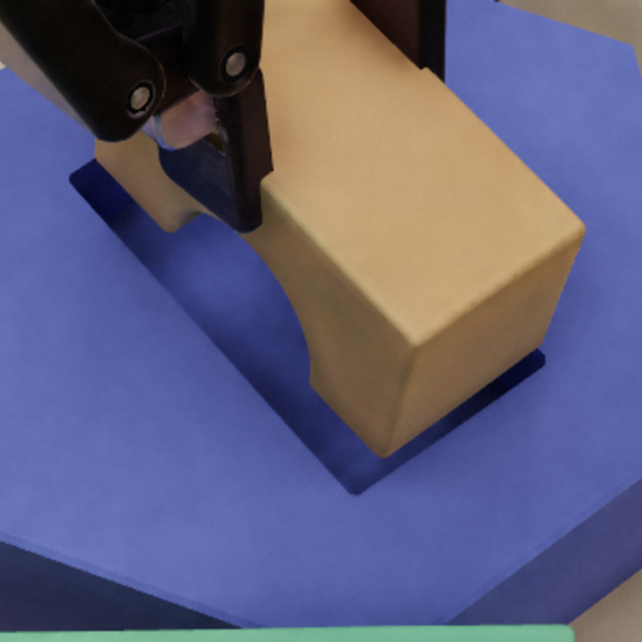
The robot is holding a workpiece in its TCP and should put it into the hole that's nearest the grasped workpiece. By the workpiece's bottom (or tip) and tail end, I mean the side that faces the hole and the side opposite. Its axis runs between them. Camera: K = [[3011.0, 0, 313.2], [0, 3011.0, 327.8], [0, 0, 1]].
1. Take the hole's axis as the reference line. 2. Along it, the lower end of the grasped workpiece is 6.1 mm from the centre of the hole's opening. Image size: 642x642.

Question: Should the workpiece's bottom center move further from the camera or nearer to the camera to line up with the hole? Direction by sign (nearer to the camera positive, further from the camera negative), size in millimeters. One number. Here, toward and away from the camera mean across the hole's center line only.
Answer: 0
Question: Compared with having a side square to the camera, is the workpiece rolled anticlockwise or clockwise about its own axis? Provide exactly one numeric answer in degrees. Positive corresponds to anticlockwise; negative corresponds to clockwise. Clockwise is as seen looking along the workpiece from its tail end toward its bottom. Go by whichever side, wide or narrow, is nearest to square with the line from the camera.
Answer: -36
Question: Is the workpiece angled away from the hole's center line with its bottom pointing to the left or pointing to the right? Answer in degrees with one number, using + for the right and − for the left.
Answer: -7
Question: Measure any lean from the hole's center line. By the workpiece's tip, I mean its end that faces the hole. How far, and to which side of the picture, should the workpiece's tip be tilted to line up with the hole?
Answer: 7° to the right
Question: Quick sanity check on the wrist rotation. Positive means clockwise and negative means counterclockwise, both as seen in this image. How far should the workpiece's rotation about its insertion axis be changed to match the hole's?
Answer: 3°
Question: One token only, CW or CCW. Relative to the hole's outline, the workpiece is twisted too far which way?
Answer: CCW
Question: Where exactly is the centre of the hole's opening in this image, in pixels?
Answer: (302, 268)
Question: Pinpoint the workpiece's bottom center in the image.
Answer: (314, 251)
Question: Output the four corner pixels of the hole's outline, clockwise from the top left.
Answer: (62, 178), (253, 55), (550, 361), (355, 500)
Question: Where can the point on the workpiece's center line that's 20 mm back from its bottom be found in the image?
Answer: (330, 189)
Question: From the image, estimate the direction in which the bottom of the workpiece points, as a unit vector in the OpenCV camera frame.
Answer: [-0.13, 0.49, 0.86]
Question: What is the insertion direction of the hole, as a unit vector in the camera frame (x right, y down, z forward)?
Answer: [-0.01, 0.51, 0.86]
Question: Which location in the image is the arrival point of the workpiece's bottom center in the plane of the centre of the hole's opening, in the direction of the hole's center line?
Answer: (314, 269)
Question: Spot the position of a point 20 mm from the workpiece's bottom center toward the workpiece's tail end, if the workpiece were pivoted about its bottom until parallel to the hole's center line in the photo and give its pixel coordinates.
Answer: (316, 188)
